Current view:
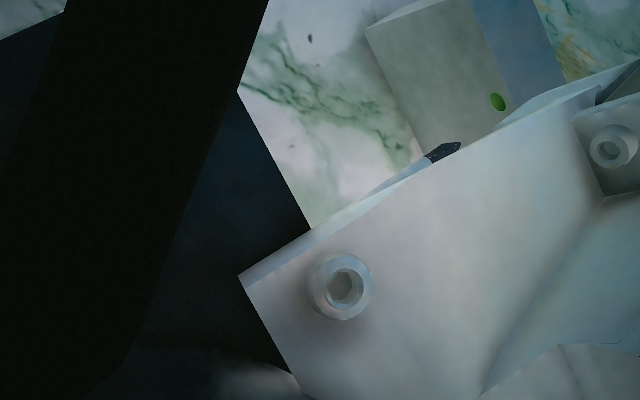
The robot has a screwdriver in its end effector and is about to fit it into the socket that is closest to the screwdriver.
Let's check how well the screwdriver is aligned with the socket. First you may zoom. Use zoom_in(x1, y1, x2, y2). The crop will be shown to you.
zoom_in(380, 60, 550, 230)
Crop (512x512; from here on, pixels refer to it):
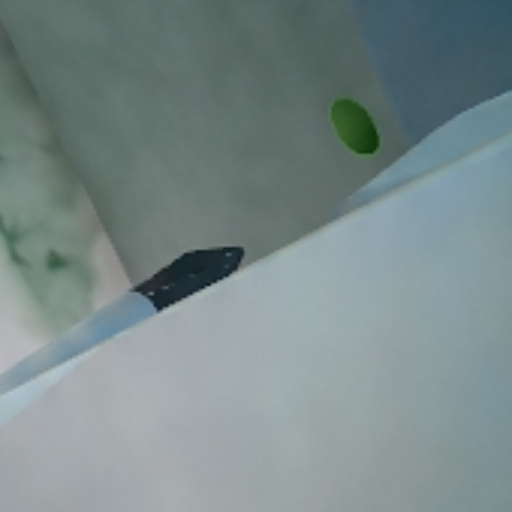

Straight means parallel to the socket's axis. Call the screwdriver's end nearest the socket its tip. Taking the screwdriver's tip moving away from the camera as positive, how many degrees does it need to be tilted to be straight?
-10°

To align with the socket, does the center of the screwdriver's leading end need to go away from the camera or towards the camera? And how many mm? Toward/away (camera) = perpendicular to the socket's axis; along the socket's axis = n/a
0.6 mm away
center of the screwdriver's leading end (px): (241, 250)
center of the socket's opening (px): (354, 127)
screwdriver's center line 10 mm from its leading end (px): (175, 294)
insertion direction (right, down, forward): [0.81, -0.53, 0.26]
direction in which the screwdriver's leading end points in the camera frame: [0.76, -0.48, 0.43]
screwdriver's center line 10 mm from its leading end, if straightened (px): (168, 300)
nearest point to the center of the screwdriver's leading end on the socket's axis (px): (216, 220)
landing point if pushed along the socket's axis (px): (379, 156)
